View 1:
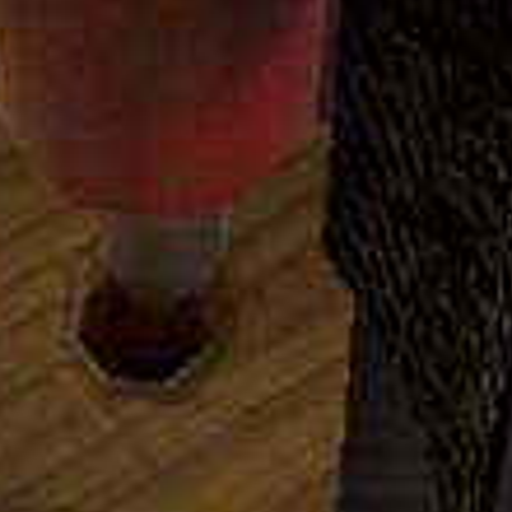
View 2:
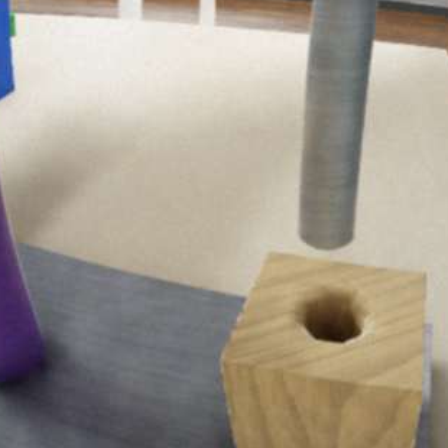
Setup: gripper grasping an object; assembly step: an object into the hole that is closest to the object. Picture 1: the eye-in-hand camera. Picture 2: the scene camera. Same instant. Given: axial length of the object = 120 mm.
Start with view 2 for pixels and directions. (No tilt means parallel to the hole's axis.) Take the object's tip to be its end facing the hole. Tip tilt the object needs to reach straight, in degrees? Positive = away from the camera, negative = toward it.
+3°
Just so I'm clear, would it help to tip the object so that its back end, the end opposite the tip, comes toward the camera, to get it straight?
Yes
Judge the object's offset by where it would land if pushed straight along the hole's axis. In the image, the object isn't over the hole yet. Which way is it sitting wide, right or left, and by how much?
Left, 1.8 mm
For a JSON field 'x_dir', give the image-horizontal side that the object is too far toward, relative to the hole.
left
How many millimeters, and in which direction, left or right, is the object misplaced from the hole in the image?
1.8 mm, left
